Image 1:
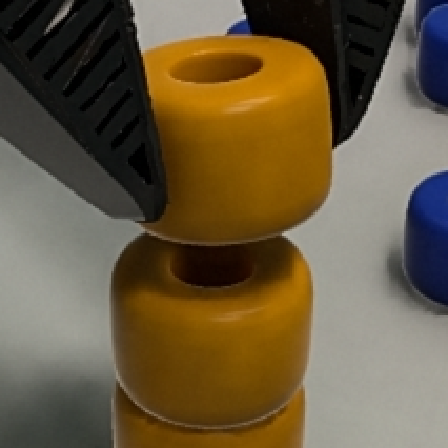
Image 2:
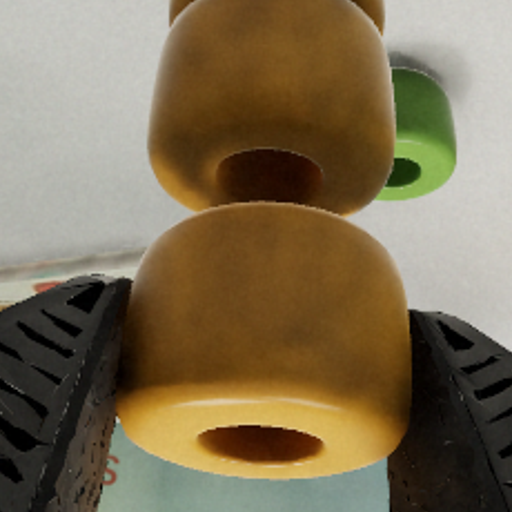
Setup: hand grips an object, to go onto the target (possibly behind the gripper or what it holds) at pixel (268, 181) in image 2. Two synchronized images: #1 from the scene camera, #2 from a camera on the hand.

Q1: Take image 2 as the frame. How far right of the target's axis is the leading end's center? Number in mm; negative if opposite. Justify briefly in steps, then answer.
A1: Leading end at (270, 271), target at (268, 181)
Gap along the axis ≈ 9.8 mm
Pushed straight on, it lands at (274, 191)
Its miss has a component of 6.0 px right
Scale that way ≈ 9.08 px/mm
Offset = 6.0 / 9.08 = 0.7 mm
So: 0.7
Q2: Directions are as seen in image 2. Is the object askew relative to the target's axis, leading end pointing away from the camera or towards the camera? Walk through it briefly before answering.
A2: Leading end at (270, 271)
10 mm back along its center line: (265, 358)
If it were straight, that would be at (265, 363)
The difference has a component of 4.0 px towards the camera
At about 2.87 px/mm, that's 4.0 / 2.87 = 1.4 mm
Its back end leans asin(1.4 / 10) = 8° that way, so its leading end points away from the camera
So: Away
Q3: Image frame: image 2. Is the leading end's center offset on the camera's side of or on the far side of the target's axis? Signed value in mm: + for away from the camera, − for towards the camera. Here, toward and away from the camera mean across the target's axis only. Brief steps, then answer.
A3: Image 2: leading end at (270, 271), target at (268, 181)
Image 1: leading end at (228, 204), target at (212, 262)
Let g be the gap along the axis, d the offset away from image 2's camera, and s the offset to the right in image 2
s ≈ 0.7 mm
In image 2 it looks 9.5 mm out along the axis: 0.85 g + 0.52 d = 9.5
In image 1 it looks 7.6 mm out along the axis: 0.84 g - 0.39 d + 0.38 s = 7.6
Solving: g = 9.8 mm, d = 2.3 mm
So: 2.3
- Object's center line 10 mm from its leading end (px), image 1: (221, 133)
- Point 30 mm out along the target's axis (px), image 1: (214, 58)
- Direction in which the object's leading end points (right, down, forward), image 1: [0.07, 0.87, 0.50]
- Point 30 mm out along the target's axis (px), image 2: (252, 461)
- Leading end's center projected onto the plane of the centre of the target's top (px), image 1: (227, 266)
